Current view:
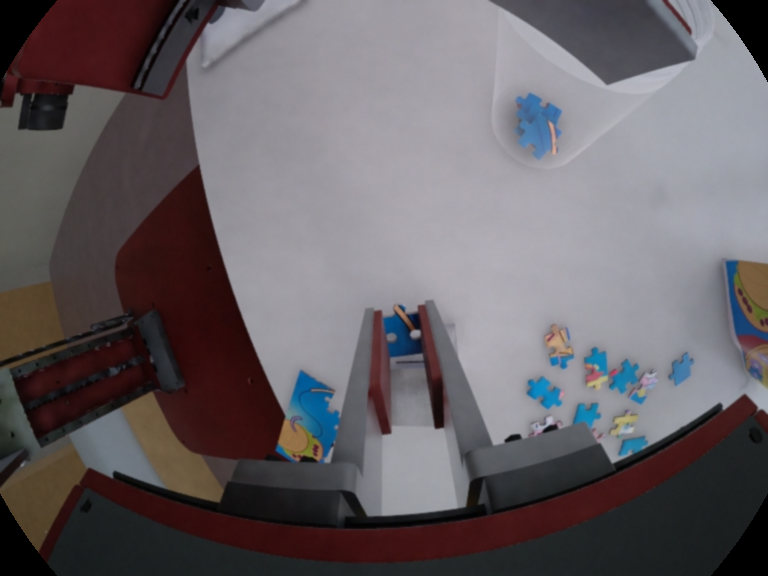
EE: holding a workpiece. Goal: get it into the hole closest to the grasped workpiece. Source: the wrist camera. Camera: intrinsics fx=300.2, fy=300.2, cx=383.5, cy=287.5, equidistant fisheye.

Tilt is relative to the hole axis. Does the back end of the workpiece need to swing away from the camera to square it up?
Yes
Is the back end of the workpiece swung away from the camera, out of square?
No
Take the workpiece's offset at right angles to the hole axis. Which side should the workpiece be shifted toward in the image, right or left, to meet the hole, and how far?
Right, 2.3 mm
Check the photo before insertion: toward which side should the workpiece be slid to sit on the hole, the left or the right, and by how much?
The right, 2.3 mm
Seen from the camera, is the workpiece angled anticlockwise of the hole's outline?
Yes
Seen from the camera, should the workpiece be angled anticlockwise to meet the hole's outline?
No
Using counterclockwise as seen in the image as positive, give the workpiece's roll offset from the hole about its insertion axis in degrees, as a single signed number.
15
